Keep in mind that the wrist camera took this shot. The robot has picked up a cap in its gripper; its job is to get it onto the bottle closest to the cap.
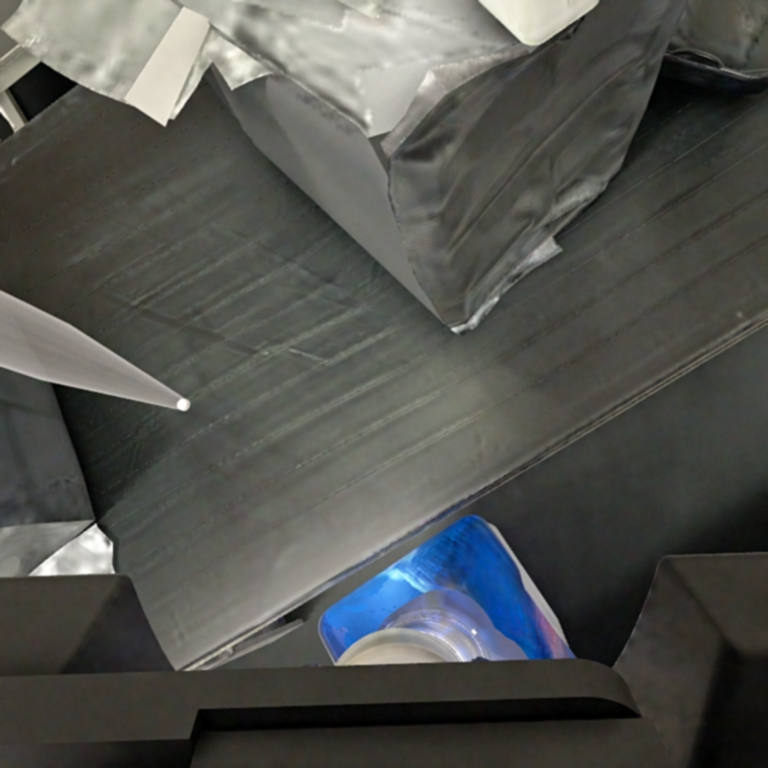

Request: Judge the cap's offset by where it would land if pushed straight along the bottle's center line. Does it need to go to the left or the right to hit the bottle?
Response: right
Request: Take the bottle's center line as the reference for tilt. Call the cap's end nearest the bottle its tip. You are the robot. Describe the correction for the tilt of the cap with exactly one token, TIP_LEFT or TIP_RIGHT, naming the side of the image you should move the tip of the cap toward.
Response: TIP_RIGHT
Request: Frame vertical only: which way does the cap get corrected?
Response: Toward the top
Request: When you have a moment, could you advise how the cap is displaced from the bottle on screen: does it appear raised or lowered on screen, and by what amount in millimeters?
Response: Lowered, 3.0 mm
